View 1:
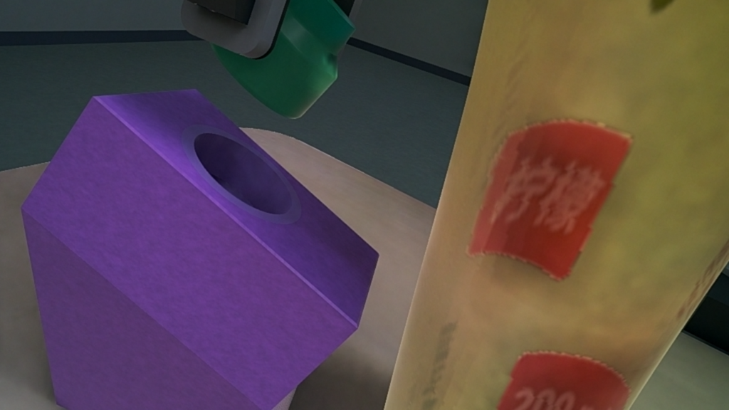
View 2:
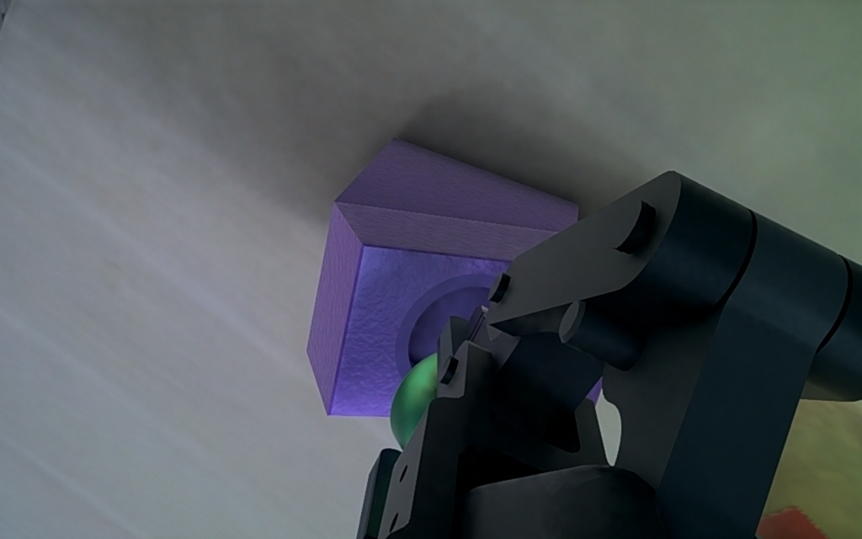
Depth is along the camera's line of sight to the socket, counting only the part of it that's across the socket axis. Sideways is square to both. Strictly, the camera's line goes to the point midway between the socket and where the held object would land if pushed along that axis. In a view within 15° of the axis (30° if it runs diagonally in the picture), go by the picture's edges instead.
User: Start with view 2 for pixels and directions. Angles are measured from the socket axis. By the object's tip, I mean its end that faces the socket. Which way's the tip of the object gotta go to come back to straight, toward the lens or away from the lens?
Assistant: Away
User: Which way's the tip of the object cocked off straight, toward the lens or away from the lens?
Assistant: Toward
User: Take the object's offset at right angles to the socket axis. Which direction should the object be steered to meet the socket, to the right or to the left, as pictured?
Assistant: It should be steered to the right.
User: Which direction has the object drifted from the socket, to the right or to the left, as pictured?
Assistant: It has drifted to the left.
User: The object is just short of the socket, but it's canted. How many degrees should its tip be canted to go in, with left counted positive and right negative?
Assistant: -3°
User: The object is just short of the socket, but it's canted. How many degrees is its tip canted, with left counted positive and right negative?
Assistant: +3°
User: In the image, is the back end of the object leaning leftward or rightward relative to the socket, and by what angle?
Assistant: Rightward, 3°
